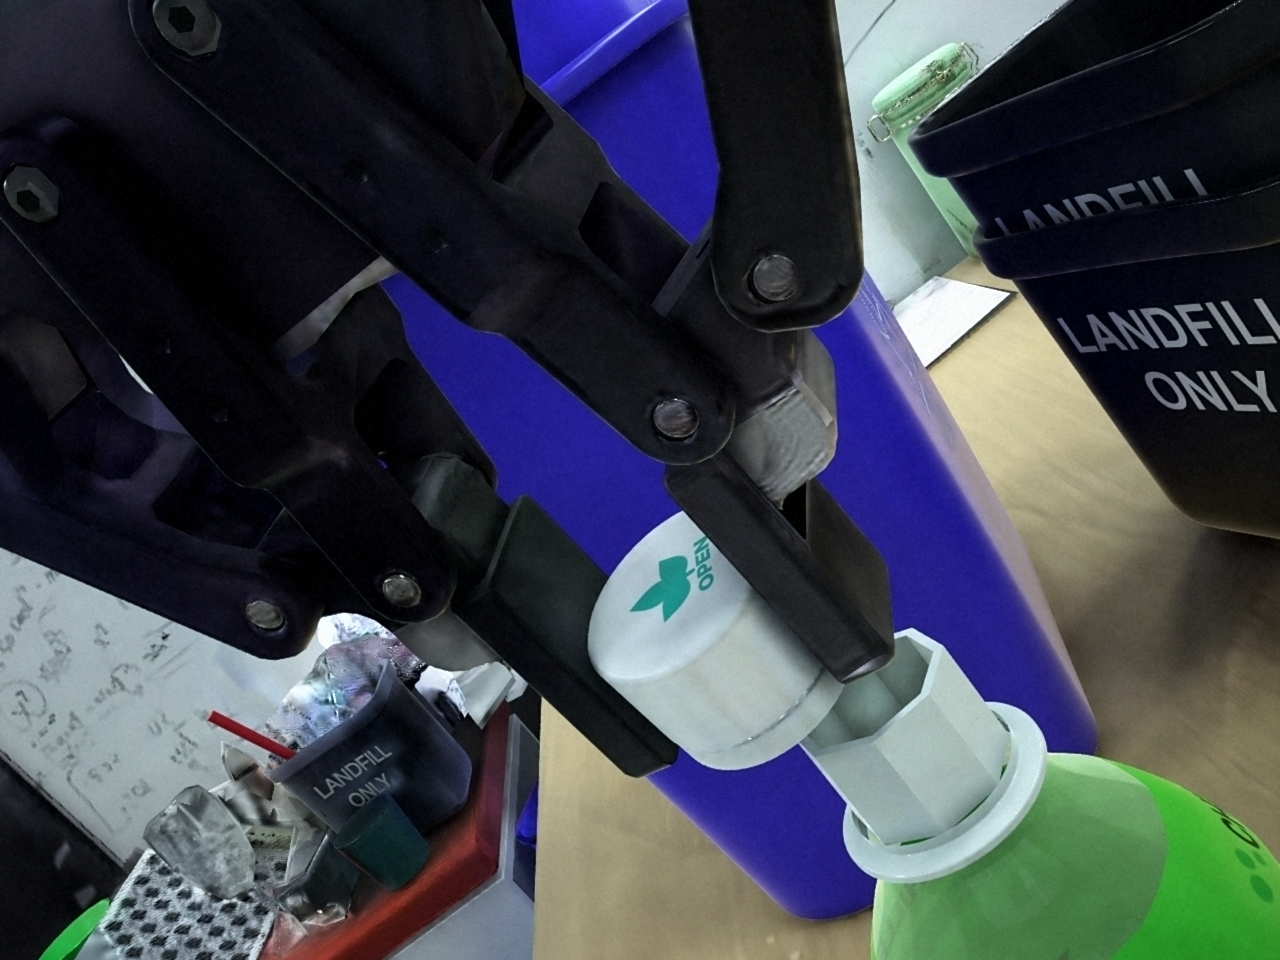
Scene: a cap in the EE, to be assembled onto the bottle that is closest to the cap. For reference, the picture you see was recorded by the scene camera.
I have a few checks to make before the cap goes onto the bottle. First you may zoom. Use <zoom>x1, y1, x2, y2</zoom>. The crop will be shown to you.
<zoom>580, 390, 1050, 860</zoom>
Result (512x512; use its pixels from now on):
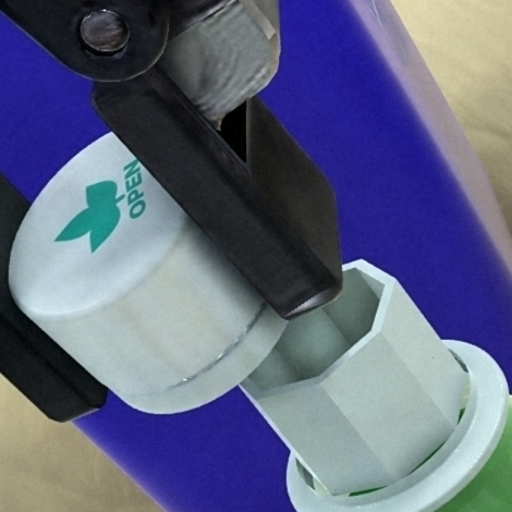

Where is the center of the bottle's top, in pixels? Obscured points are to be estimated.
[311, 326]

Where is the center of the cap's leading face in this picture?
[201, 310]

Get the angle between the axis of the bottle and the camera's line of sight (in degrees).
61.3 deg

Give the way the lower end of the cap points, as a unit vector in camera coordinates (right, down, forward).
[0.63, 0.64, 0.45]

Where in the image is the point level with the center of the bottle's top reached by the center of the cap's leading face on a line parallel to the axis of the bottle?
[248, 369]

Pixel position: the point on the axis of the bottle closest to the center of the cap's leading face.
[264, 266]

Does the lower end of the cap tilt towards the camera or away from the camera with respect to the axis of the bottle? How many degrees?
Away, 12.9 deg

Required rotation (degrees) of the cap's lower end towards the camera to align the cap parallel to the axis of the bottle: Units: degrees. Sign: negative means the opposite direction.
12.9
